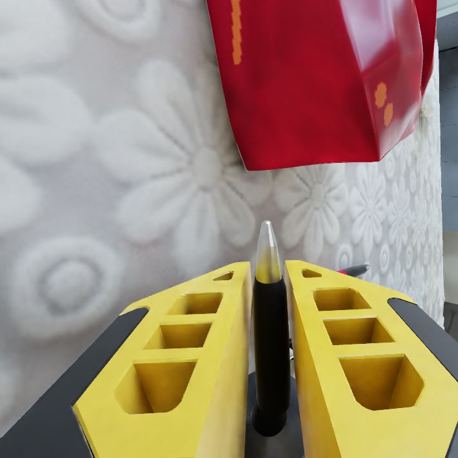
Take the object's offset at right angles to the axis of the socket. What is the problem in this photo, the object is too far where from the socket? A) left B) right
B
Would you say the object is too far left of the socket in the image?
No
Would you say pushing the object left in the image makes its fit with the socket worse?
No
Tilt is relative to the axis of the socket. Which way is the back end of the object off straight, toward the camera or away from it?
Away from the camera, by 16.3°.
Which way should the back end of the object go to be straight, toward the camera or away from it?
Toward the camera, by 16.3°.
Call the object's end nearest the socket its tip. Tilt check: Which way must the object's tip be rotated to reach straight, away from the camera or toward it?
The tip must be rotated 16.3° away from the camera.
